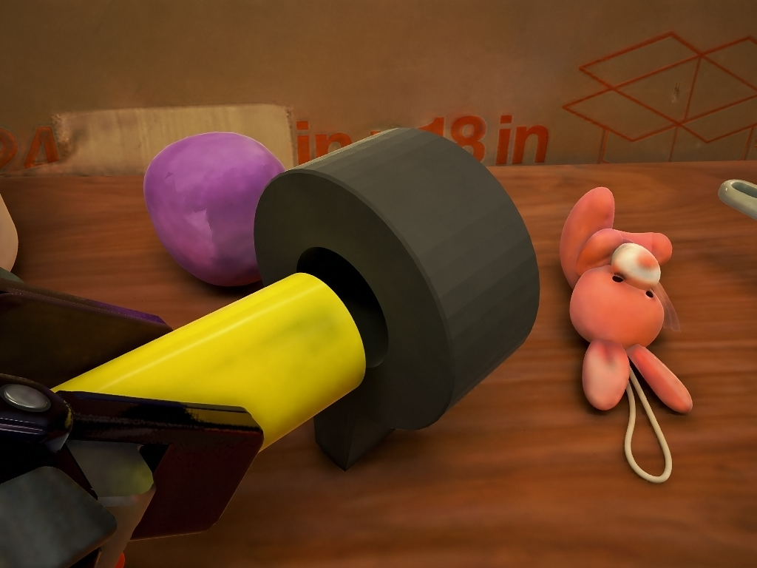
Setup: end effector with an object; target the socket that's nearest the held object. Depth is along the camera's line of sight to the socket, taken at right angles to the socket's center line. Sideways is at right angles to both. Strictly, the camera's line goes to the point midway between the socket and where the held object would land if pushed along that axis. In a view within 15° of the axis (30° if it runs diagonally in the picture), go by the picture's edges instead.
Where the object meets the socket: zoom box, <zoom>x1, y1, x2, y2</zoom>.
<zoom>100, 180, 430, 510</zoom>
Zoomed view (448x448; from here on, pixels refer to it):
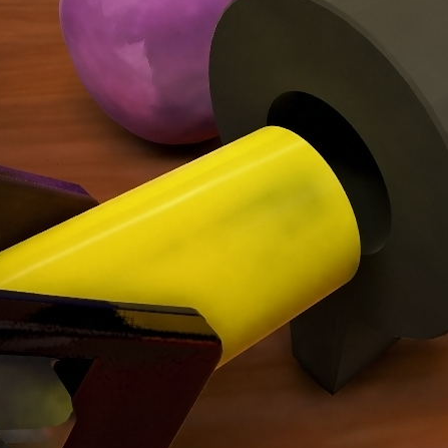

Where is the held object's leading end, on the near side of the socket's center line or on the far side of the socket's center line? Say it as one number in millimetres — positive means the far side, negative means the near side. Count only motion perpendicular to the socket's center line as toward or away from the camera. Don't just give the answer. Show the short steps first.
Leading end at (302, 205), socket at (325, 175)
Gap along the axis ≈ 5.2 mm
Pushed straight in, it lands at (325, 191)
Its miss has a component of 8.7 px to the far side
Scale that way ≈ 2.89 px/mm
Offset = 8.7 / 2.89 = 3.0 mm
Answer: 3.0
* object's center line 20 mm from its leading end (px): (202, 262)
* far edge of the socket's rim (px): (290, 198)
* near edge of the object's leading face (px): (341, 182)
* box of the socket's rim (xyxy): [266, 91, 391, 254]
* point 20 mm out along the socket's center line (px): (230, 234)
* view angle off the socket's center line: 60 degrees
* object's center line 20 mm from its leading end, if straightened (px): (205, 268)
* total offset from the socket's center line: 3.8 mm
